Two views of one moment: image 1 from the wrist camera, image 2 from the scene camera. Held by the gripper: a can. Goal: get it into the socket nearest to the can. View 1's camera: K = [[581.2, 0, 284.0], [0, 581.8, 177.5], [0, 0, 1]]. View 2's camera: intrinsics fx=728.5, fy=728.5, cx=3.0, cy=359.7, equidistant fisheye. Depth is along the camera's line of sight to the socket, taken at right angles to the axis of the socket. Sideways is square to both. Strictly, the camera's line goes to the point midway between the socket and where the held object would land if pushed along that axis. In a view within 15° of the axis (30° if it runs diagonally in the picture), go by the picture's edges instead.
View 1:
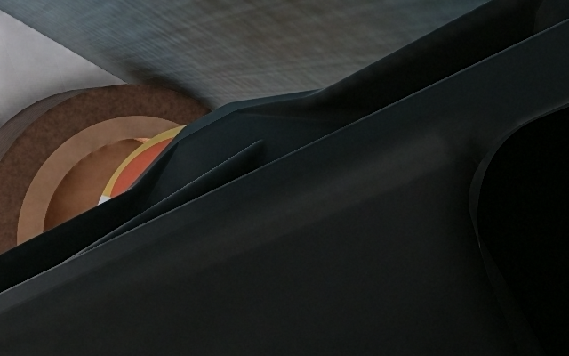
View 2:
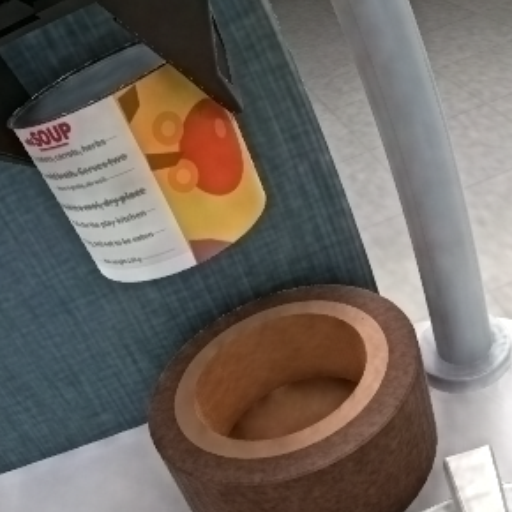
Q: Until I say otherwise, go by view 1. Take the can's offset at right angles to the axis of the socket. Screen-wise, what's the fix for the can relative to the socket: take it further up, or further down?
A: Take it further down on the screen.
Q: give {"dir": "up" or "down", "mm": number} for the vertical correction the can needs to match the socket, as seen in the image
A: {"dir": "down", "mm": 5.2}
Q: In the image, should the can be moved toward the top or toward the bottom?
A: Bottom
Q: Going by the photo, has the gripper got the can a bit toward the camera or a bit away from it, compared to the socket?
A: A bit toward the camera, 10.9 mm.
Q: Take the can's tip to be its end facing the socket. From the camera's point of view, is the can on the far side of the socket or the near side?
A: The near side
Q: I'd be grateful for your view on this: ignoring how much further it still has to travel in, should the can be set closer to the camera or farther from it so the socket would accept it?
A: farther
